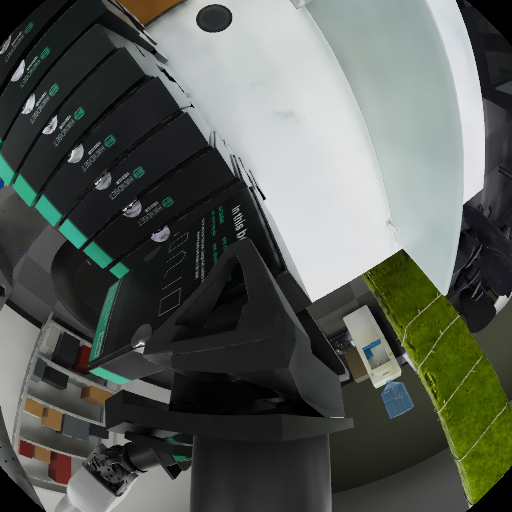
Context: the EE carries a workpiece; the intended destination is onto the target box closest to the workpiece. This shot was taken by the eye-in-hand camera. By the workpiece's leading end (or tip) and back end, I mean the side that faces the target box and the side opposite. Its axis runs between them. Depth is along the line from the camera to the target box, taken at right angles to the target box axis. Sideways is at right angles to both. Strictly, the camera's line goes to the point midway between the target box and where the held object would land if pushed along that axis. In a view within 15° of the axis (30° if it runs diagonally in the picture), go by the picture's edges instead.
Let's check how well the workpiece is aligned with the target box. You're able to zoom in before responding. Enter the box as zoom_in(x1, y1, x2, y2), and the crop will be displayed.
zoom_in(40, 90, 340, 390)
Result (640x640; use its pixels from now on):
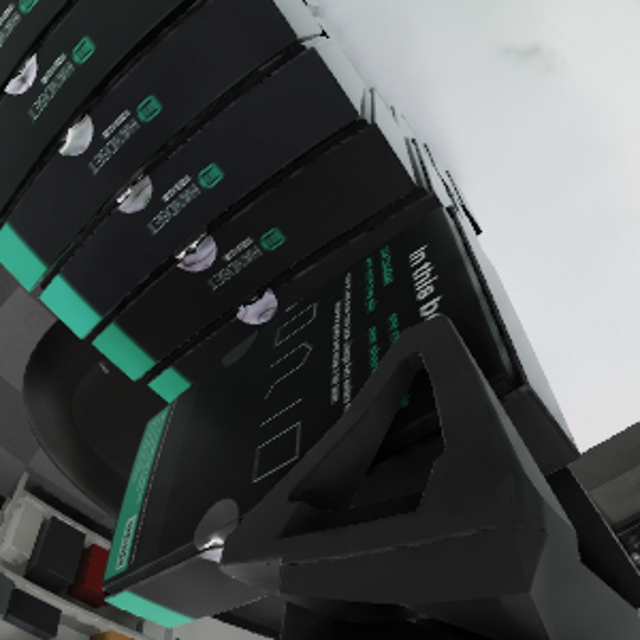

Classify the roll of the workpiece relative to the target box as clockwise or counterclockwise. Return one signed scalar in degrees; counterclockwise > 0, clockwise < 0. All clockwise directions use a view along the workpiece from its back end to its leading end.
3

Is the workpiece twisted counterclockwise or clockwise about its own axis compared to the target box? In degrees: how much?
counterclockwise, 3 degrees

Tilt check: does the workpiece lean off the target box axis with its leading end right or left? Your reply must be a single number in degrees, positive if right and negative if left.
-1

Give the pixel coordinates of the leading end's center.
[292, 351]

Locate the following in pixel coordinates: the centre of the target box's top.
[283, 321]

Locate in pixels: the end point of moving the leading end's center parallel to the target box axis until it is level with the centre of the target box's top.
[297, 320]
